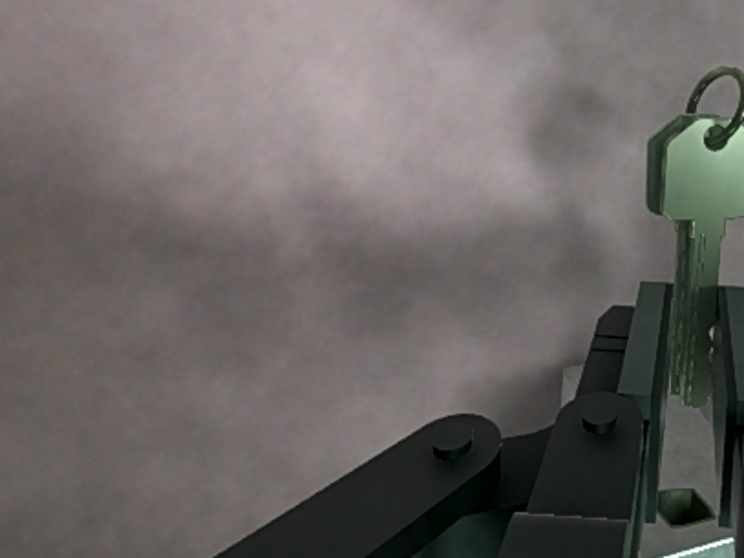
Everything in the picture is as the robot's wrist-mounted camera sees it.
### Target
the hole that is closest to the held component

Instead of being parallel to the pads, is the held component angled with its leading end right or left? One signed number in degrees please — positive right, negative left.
-1
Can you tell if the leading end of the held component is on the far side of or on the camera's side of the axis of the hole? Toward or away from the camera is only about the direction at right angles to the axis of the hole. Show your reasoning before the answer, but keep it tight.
Leading end at [686, 400], hole at [680, 505]
Gap along the axis ≈ 20.0 mm
Pushed straight in, it lands at [678, 488]
Its miss has a component of 17.0 px away from the camera
Scale that way ≈ 3.67 px/mm
Offset = 17.0 / 3.67 = 4.6 mm
So: Far side
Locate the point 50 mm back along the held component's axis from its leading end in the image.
[702, 165]
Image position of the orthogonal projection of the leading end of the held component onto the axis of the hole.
[688, 415]
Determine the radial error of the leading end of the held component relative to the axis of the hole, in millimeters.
4.7 mm
